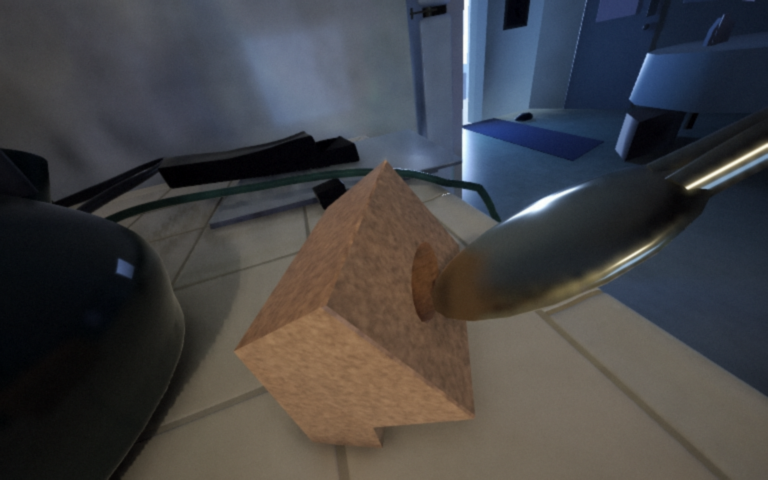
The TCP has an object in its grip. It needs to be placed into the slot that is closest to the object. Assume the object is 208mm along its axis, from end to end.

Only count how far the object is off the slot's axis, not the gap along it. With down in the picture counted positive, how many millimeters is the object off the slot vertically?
6.6 mm

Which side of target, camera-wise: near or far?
Near.

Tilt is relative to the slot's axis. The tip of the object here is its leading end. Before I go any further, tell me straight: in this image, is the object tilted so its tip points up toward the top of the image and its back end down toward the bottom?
No

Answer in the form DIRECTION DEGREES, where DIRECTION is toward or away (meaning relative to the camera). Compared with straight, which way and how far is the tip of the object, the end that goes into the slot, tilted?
away 4

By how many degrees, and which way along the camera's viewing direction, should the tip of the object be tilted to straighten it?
4° toward the camera
